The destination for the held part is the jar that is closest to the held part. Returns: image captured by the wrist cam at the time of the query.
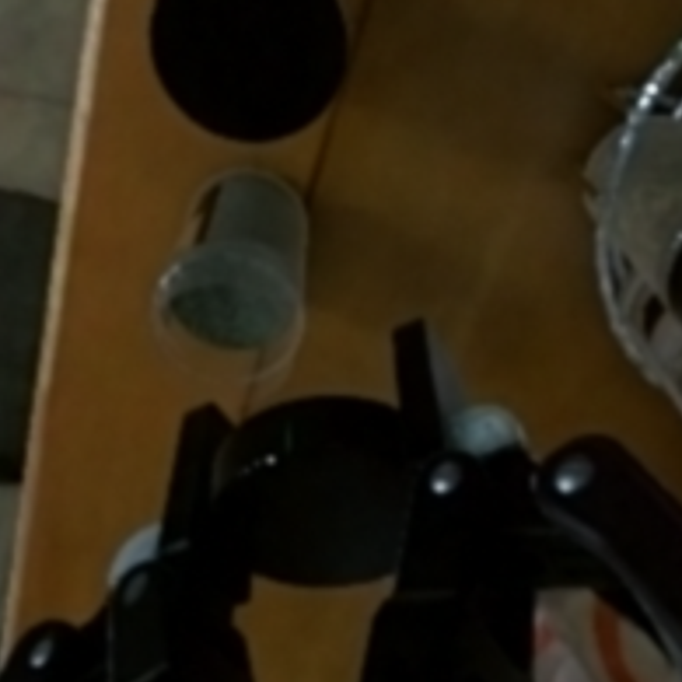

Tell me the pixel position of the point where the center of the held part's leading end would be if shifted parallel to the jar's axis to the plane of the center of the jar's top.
(327, 287)
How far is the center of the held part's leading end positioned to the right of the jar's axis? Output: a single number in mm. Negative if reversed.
+27.2
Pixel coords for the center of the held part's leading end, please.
(329, 472)
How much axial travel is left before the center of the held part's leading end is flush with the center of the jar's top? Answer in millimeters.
78.7 mm
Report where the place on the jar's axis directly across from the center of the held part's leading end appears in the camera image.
(186, 518)
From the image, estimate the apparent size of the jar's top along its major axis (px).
152 px
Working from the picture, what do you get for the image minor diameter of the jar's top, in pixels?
129 px
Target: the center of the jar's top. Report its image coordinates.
(227, 322)
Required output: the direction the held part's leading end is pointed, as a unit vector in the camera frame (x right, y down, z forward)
[-0.05, -0.65, 0.76]
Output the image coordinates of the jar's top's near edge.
(232, 254)
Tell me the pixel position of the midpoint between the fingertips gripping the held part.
(322, 389)
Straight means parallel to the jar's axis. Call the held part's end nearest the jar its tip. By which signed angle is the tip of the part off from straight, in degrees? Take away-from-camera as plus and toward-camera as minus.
-11°
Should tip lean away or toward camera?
away
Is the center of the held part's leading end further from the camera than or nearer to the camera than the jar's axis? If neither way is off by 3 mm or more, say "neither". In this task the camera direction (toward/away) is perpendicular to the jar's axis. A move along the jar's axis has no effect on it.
nearer
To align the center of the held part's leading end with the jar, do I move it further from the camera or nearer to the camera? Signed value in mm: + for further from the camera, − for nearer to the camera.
+15.0
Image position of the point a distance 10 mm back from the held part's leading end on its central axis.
(330, 515)
